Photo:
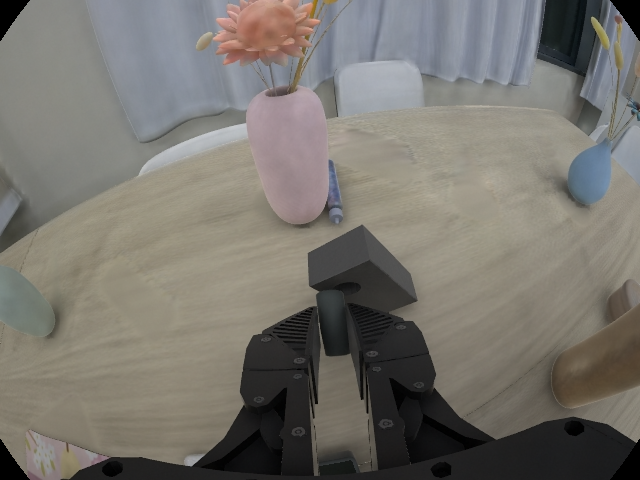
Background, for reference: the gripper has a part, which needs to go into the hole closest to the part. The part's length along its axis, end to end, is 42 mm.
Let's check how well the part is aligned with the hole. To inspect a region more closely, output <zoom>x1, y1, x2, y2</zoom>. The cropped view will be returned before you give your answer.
<zoom>270, 270, 400, 400</zoom>
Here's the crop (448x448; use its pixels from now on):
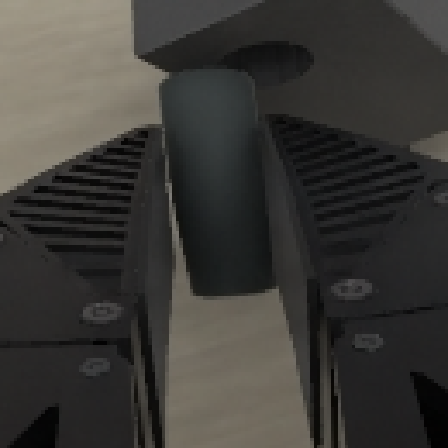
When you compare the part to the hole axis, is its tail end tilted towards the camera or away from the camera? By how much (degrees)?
11 deg away
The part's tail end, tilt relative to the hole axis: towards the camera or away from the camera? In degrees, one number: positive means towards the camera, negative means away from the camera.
-11
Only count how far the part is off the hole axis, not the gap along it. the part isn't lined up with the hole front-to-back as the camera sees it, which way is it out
forward, toward the camera
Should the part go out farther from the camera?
Yes
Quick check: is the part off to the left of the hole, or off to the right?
It's off to the left.
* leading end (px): (204, 79)
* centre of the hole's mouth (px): (264, 66)
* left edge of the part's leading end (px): (156, 84)
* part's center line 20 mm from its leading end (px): (213, 182)
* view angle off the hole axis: 63 deg
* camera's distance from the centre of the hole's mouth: 17.7 cm
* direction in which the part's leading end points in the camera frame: [-0.07, -0.88, 0.46]
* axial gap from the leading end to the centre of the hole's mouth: 0.003 m
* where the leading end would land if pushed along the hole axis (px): (203, 65)
